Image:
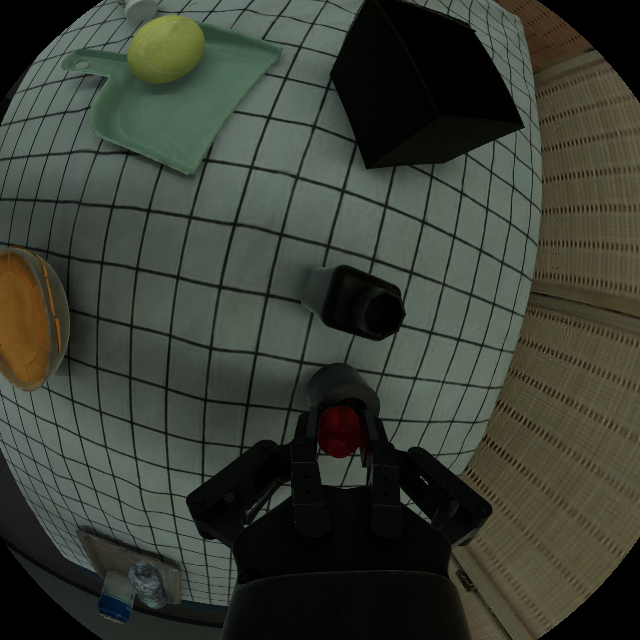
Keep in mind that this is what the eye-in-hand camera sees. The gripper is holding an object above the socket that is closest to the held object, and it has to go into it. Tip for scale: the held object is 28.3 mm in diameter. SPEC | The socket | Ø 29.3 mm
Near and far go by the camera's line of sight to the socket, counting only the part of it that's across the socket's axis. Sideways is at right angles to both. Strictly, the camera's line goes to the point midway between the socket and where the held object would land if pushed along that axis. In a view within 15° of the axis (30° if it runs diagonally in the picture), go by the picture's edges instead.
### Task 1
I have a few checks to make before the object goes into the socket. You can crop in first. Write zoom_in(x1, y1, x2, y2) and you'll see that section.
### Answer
zoom_in(260, 360, 380, 480)
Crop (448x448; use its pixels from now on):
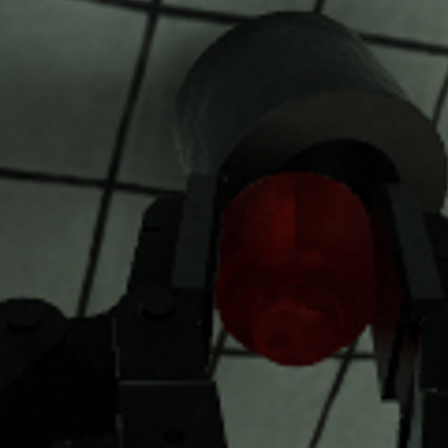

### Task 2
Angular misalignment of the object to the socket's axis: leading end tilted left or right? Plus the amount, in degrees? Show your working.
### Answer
Leading end at (294, 231)
30 mm back along its center line: (298, 338)
If it were straight, that would be at (342, 328)
The difference has a component of 43.6 px left
At about 6.14 px/mm, that's 43.6 / 6.14 = 7.1 mm
Its tail end leans asin(7.1 / 30) = 14° that way, so its leading end points right
Answer: Right, 14°

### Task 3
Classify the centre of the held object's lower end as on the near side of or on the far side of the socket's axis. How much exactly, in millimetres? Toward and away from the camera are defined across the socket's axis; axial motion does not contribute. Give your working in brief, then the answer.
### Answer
Leading end at (294, 231), socket at (331, 202)
Gap along the axis ≈ 9.9 mm
Pushed straight in, it lands at (281, 204)
Its miss has a component of 21.4 px to the near side
Scale that way ≈ 4.01 px/mm
Offset = 21.4 / 4.01 = 5.3 mm
Answer: Near side, 5.3 mm
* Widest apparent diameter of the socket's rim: 147 px
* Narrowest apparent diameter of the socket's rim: 115 px
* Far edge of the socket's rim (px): (356, 252)
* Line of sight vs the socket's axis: 37°
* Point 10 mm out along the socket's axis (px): (346, 229)
